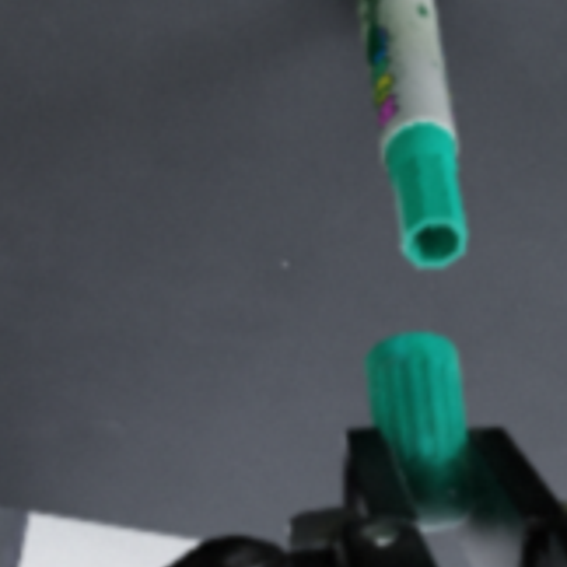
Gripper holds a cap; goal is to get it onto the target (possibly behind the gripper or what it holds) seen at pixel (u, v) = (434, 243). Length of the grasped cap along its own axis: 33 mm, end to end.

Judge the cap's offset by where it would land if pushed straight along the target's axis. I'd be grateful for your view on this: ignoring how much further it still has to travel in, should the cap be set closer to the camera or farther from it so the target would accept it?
closer

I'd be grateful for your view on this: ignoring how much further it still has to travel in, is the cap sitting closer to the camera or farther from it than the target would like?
farther

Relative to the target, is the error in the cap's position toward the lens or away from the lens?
Away from the lens

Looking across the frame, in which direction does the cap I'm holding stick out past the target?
To the left.

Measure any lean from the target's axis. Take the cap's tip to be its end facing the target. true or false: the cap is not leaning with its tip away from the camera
true
